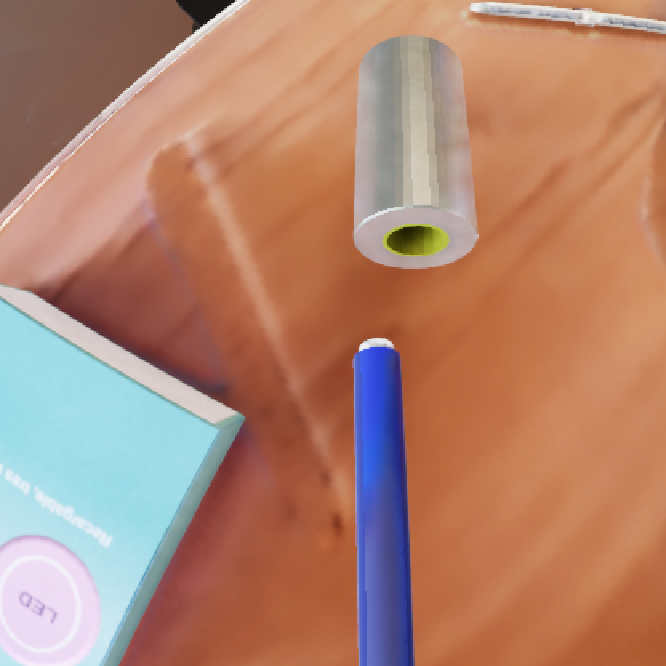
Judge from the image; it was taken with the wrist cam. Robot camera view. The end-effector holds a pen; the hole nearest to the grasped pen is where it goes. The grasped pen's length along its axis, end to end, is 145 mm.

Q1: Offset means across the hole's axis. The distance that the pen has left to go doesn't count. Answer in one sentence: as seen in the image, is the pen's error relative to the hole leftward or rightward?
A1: Its error is leftward.
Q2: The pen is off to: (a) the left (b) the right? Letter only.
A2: a
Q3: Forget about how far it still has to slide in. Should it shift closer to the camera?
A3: No
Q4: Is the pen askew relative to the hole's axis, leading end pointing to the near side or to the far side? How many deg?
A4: 7.3 degrees to the far side
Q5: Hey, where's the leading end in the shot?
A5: (376, 346)
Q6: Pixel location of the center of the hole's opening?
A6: (415, 240)
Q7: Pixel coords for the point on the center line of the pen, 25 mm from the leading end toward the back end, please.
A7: (379, 466)
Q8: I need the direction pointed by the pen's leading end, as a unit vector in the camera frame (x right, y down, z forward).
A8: [-0.03, -0.84, 0.55]
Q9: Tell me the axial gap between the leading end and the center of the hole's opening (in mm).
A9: 26
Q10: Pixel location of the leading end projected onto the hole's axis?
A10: (418, 352)
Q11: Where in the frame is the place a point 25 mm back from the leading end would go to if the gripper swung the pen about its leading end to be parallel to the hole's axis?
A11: (376, 470)
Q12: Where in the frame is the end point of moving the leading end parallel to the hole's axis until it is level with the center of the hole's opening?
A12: (377, 232)
